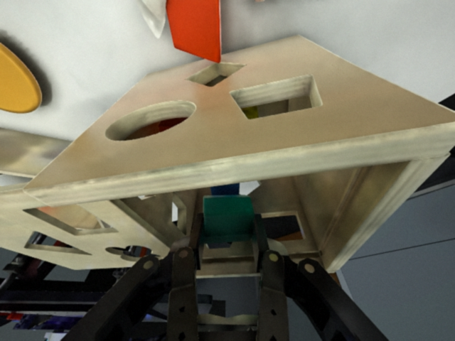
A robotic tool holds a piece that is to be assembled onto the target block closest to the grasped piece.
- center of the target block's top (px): (225, 190)
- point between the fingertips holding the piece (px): (228, 220)
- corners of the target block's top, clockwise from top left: (208, 180), (240, 180), (239, 198), (211, 198)
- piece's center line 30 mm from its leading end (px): (227, 229)
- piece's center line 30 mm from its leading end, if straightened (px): (223, 229)

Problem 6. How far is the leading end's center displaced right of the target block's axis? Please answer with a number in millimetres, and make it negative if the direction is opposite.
-0.7
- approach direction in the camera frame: [0.01, -0.72, 0.70]

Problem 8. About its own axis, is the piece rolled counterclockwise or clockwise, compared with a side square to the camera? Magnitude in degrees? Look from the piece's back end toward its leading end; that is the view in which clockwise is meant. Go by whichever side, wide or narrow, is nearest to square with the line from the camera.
clockwise, 10°

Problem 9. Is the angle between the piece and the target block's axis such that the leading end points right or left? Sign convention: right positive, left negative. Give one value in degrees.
-7

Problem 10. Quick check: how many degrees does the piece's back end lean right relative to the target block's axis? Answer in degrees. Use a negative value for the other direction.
7

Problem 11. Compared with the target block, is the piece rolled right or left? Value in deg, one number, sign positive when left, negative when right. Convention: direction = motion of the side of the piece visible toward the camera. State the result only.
-8

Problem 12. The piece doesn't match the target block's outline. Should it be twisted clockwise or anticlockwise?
anticlockwise
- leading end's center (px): (224, 199)

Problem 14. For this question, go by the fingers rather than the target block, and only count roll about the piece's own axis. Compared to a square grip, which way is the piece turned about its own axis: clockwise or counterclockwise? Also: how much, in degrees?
clockwise, 7°

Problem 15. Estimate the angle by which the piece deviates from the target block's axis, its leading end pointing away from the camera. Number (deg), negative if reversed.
-1
